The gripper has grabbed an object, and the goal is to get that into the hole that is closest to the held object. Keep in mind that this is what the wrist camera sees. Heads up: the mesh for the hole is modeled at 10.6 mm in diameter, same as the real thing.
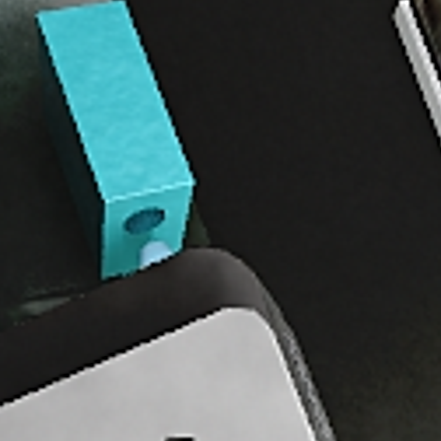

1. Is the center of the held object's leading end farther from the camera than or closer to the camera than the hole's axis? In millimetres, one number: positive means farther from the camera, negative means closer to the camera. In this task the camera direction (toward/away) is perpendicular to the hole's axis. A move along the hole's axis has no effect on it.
-3.1
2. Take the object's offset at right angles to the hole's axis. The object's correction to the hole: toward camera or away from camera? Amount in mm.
Away from camera, 3.1 mm.
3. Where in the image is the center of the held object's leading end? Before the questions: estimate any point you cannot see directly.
(152, 249)
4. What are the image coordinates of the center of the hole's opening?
(144, 220)
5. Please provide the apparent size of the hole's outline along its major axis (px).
45
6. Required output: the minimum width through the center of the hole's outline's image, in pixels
22
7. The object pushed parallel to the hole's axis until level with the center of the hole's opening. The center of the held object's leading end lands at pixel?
(140, 215)
